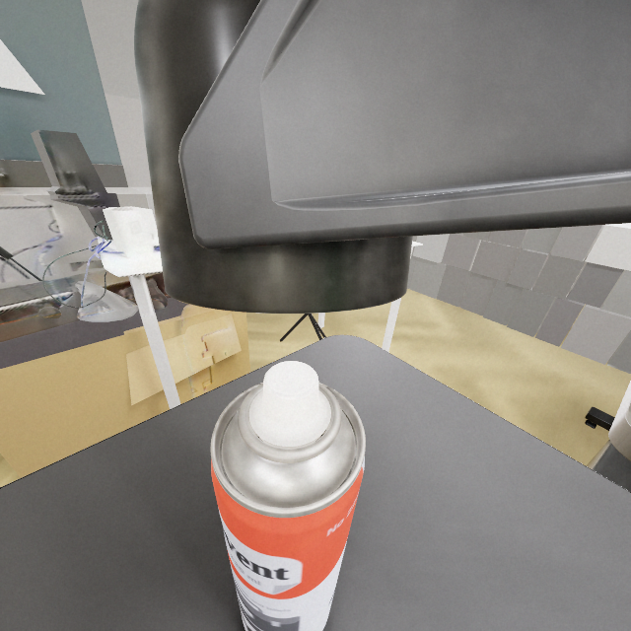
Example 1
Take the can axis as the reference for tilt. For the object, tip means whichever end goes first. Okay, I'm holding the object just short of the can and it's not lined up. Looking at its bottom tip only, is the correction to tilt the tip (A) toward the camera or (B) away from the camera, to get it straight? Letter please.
B
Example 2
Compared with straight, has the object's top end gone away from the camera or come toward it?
Away
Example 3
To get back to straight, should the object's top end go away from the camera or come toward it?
Toward
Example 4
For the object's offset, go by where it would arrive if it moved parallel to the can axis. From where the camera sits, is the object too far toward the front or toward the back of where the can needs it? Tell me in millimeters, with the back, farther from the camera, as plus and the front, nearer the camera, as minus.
-1 mm
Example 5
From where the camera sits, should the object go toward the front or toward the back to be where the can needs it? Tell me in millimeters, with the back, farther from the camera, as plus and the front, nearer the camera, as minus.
+1 mm
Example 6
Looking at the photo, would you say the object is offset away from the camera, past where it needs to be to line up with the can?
No
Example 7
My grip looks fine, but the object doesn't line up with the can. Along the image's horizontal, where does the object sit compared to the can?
To the left of it.
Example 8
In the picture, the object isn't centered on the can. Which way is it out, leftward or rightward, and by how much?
Leftward, 1 mm
